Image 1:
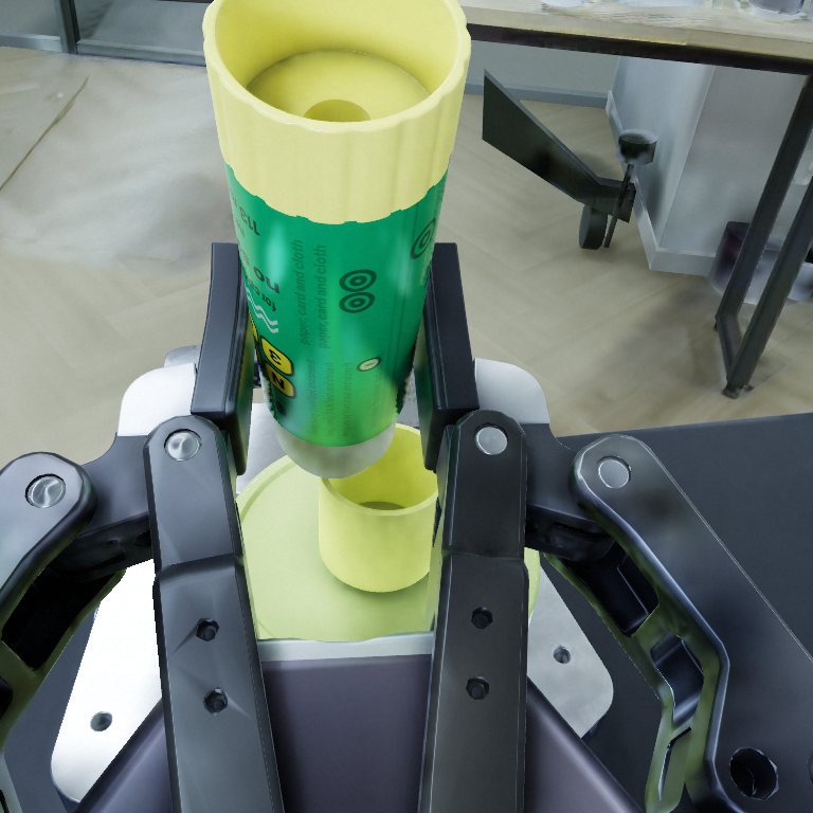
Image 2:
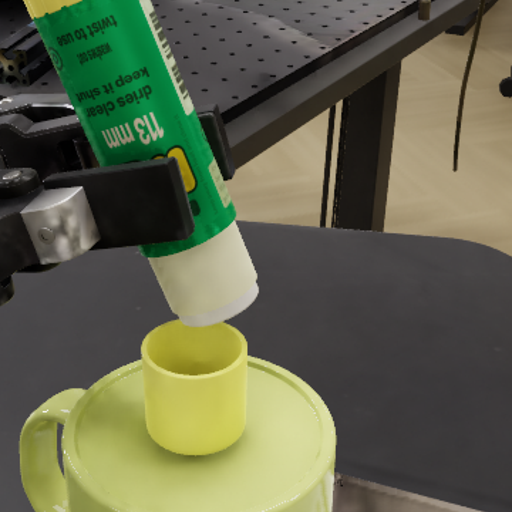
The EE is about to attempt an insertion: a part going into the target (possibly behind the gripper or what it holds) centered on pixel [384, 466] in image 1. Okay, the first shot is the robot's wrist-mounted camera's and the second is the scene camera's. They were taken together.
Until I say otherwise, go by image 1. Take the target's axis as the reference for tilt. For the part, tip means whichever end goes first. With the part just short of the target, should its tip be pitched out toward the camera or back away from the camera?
Out toward the camera
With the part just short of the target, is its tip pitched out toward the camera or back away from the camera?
Back away from the camera
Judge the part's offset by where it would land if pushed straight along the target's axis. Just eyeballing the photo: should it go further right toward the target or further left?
It should go further right.
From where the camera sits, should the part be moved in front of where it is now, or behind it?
in front
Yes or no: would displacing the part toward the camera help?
Yes
